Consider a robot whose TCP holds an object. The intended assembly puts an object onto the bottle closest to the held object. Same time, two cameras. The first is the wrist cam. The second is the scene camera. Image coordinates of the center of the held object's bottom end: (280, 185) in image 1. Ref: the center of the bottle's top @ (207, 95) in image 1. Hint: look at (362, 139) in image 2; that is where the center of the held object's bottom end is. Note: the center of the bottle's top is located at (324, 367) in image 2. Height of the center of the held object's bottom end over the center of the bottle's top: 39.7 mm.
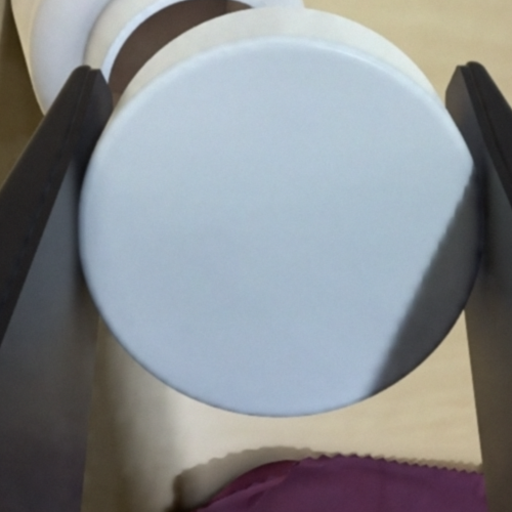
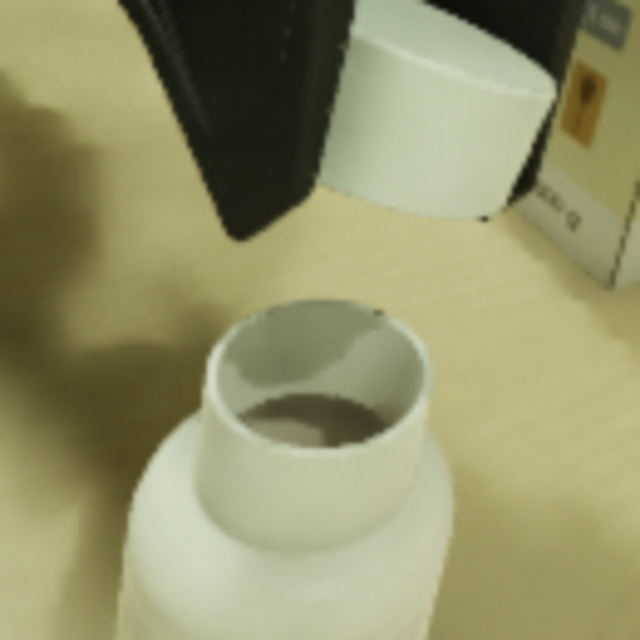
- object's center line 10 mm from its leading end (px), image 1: (281, 212)
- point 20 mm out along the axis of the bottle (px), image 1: (238, 135)
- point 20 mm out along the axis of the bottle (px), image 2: (344, 257)
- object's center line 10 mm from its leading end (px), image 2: (391, 75)
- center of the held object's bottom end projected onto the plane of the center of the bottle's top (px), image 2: (321, 368)
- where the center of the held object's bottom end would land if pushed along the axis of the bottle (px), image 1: (210, 95)
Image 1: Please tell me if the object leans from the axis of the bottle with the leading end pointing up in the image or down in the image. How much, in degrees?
down, 3.4°
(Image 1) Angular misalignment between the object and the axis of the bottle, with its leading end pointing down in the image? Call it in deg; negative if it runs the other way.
+3.4
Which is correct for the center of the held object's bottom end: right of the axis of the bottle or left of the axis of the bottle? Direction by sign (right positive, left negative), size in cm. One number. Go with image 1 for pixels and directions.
+0.05
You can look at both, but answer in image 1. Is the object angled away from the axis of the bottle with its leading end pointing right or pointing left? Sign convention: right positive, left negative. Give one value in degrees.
+15.6
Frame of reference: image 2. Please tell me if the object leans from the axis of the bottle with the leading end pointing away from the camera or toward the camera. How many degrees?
toward, 8.7°
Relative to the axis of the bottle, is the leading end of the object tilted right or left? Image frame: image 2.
left
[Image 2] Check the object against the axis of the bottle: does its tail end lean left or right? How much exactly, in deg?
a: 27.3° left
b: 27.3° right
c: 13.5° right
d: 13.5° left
c
